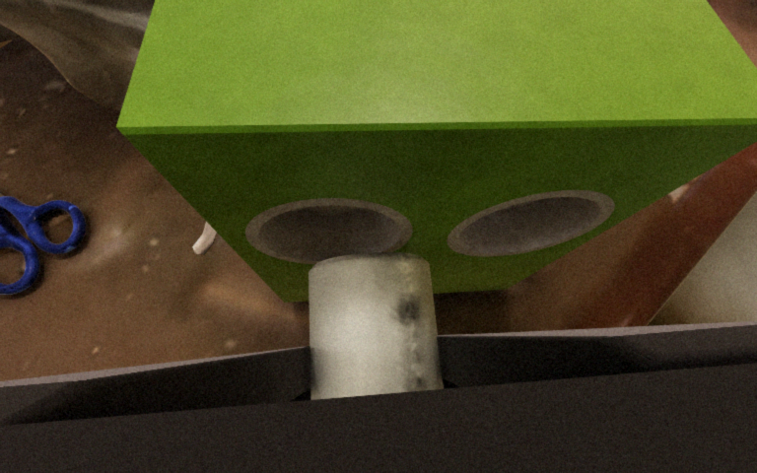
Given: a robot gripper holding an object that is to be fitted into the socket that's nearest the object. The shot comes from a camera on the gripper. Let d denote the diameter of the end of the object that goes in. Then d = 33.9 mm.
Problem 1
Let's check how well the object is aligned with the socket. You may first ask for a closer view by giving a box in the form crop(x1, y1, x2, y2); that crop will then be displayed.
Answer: crop(170, 90, 510, 430)
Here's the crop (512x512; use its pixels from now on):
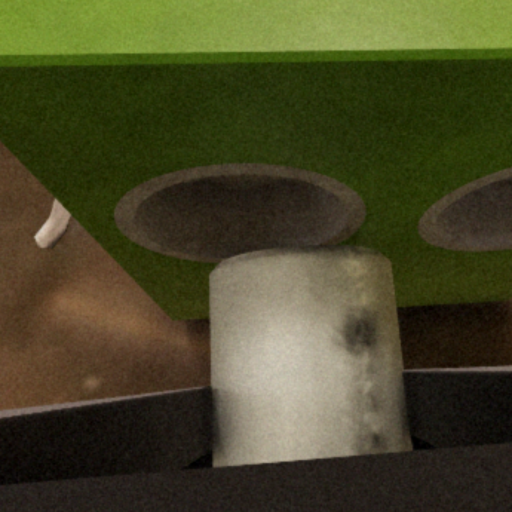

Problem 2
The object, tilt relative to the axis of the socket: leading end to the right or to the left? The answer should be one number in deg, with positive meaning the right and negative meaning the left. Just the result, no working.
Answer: -1

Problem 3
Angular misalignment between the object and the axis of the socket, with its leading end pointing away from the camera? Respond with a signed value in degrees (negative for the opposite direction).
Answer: -8

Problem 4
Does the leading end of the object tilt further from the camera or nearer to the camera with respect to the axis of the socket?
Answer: nearer

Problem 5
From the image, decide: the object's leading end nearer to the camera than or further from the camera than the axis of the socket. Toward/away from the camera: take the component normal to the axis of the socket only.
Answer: further

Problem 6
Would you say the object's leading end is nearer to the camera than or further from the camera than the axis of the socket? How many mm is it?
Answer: 12.7 mm further

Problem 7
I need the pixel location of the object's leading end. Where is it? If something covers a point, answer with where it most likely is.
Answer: (300, 263)

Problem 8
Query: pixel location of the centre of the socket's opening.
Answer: (244, 224)

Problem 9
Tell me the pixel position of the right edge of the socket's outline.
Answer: (347, 220)

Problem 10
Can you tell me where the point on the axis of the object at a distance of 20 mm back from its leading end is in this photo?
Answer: (307, 373)

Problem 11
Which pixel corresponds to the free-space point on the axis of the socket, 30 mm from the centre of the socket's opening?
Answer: (248, 417)

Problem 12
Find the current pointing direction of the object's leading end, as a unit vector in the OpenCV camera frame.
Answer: [-0.07, -0.96, 0.26]

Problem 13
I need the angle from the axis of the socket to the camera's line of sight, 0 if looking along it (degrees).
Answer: 67

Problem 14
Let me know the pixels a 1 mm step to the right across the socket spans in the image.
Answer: 6.0

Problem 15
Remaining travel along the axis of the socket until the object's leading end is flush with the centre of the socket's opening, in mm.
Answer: 3.1 mm

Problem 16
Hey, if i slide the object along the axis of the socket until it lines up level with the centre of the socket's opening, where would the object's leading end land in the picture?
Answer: (299, 248)

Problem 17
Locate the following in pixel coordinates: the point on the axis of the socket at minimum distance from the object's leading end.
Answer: (244, 242)
